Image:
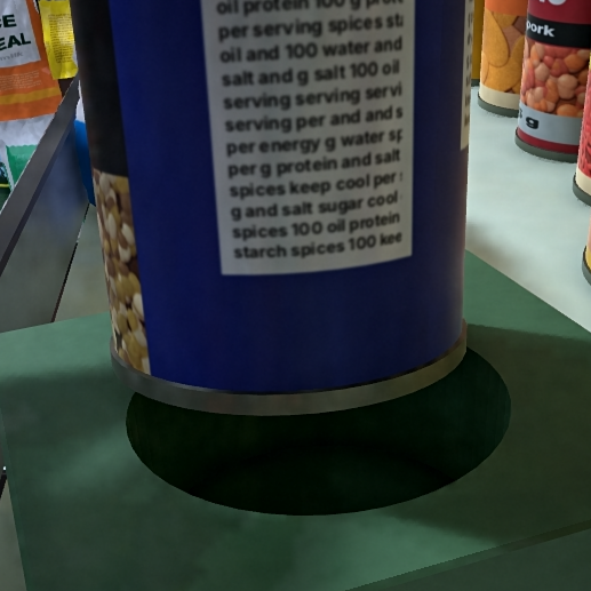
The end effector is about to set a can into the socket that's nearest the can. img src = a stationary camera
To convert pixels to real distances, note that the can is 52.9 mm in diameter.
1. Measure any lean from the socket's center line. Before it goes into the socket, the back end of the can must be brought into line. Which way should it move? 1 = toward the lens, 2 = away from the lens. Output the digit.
1
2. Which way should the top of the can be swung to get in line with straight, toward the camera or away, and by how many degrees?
Toward the camera, 8°
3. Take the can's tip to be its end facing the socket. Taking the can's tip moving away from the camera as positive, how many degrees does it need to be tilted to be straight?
8°
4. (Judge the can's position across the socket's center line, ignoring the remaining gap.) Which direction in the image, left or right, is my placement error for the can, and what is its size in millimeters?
Left, 3.7 mm
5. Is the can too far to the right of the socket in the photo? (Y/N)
N
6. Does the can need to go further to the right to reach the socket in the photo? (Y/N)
Y
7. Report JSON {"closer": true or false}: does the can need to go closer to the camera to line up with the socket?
{"closer": true}
